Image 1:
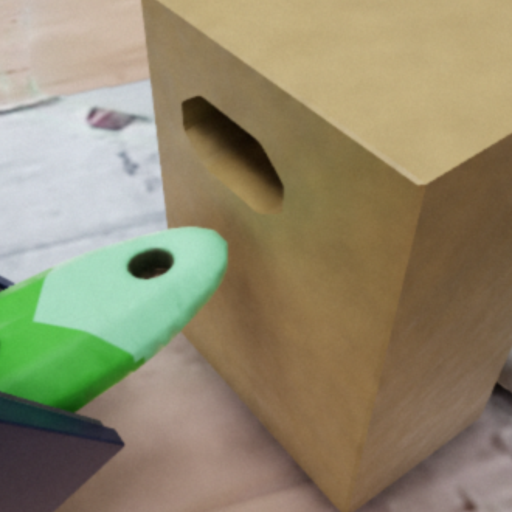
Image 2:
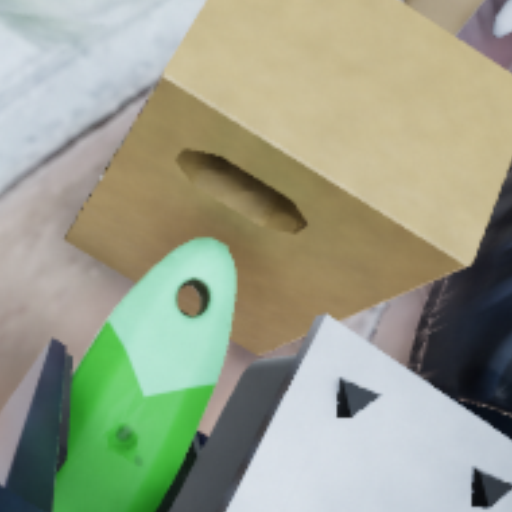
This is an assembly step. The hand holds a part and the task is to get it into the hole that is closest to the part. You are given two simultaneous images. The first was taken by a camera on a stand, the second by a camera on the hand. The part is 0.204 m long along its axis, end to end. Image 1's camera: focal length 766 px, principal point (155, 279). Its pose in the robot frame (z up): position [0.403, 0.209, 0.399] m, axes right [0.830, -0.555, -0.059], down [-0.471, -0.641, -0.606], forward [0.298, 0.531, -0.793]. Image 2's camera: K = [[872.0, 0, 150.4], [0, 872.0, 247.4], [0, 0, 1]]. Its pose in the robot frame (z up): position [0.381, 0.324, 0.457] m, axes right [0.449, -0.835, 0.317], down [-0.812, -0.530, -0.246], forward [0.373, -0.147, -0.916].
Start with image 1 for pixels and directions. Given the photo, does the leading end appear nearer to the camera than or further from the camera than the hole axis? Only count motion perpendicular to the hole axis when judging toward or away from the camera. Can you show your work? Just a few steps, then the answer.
Image 1: leading end at (221, 242), hole at (229, 155)
Image 2: leading end at (216, 243), hole at (240, 192)
Let g be the gap along the axis, d the offset away from image 1's camera, and s the offset downward in image 1
s ≈ 13.4 mm
In image 1 it looks 8.8 mm out along the axis: 0.89 g + 0.45 d - 0.02 s = 8.8
In image 2 it looks 0.5 mm across the axis (right is positive): -0.76 d + 0.65 s = 0.5
Solving: g = 4.7 mm, d = 10.8 mm
Answer: further
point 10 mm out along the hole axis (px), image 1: (184, 179)
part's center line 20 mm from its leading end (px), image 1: (134, 292)
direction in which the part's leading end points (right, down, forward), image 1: [0.83, -0.48, 0.29]
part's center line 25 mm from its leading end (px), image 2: (166, 340)
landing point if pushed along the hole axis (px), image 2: (226, 225)
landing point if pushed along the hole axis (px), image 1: (241, 230)
